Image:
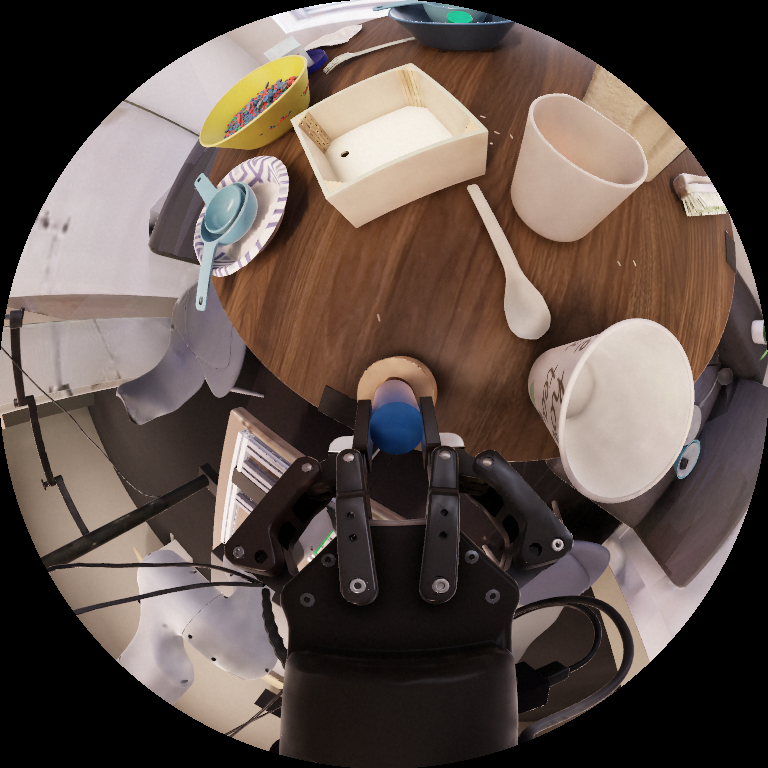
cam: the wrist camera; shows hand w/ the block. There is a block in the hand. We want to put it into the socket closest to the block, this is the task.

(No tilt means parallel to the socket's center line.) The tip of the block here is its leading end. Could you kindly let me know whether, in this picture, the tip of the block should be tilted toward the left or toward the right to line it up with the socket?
The tip should be tilted toward the right.

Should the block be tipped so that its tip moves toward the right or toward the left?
Its tip should move toward the right.

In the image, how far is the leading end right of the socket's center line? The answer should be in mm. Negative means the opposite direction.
1.7

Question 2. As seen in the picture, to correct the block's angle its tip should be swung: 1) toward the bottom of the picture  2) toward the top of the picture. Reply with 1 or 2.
1

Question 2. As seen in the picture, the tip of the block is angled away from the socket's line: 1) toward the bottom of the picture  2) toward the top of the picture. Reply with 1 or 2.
2

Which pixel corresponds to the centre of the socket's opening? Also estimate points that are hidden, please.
(394, 397)

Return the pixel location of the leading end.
(394, 399)

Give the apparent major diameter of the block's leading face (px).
40

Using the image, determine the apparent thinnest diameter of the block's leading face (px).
38

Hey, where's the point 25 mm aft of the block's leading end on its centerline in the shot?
(395, 409)

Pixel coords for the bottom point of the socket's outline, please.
(393, 418)

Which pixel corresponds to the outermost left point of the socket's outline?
(374, 396)

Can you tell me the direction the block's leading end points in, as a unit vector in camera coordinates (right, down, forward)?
[0.01, -0.21, 0.98]

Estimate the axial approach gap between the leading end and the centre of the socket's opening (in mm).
6.4

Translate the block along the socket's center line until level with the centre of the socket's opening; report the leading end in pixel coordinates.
(396, 397)
